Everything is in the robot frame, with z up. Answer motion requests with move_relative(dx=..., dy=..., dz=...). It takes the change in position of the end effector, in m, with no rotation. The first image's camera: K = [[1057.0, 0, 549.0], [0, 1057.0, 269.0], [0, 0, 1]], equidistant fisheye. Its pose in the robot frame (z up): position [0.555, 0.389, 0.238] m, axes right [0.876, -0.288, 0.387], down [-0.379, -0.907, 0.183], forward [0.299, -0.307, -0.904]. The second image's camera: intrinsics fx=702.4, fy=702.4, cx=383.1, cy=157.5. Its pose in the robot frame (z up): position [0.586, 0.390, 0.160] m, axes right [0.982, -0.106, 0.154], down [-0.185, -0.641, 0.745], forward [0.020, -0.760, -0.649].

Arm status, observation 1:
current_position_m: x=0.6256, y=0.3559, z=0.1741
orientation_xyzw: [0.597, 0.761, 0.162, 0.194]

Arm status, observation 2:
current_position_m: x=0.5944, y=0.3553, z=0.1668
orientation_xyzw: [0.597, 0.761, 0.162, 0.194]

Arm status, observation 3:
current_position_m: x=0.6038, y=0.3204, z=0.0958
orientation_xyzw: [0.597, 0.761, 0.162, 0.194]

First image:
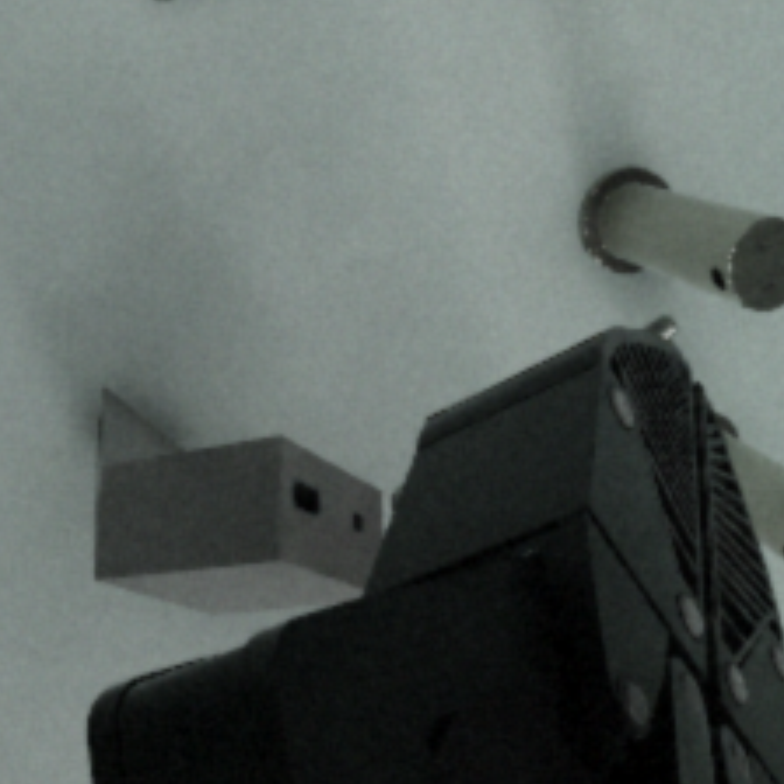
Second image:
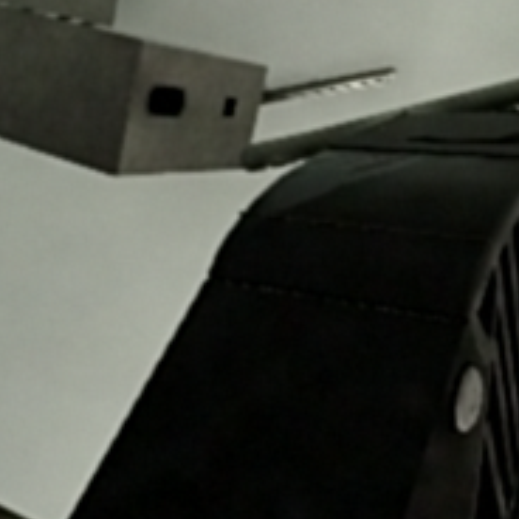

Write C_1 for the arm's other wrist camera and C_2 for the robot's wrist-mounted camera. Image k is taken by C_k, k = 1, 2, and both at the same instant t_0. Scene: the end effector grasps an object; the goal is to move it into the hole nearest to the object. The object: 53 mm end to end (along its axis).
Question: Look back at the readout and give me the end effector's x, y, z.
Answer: x=0.6038, y=0.3204, z=0.0958

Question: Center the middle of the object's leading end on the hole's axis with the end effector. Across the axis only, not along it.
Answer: move_relative(dx=0.0031, dy=0.0019, dz=-0.0047)

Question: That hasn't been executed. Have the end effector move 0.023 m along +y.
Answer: move_relative(dx=0.0000, dy=0.0230, dz=0.0000)
